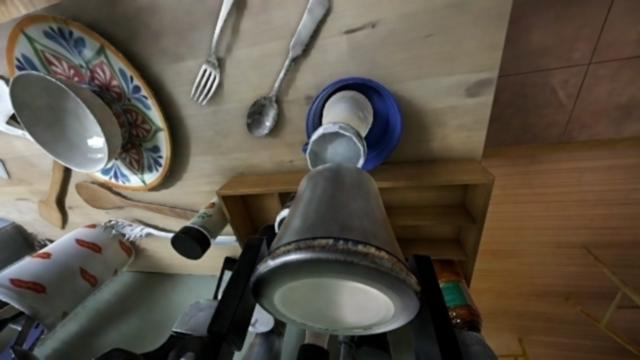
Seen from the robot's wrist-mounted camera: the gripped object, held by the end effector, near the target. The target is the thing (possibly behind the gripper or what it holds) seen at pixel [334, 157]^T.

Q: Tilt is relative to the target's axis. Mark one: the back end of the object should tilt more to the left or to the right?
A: left

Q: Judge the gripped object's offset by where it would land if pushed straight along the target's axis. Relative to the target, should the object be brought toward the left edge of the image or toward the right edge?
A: It should be brought toward the left edge.

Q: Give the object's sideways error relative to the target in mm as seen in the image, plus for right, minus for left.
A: +8.5 mm

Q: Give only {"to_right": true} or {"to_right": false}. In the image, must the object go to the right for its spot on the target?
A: {"to_right": false}

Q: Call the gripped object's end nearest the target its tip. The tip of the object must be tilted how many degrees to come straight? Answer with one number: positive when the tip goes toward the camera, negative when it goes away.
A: -8°

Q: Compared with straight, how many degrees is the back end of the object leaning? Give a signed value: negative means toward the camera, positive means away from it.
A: +8°

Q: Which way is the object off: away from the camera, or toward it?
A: away
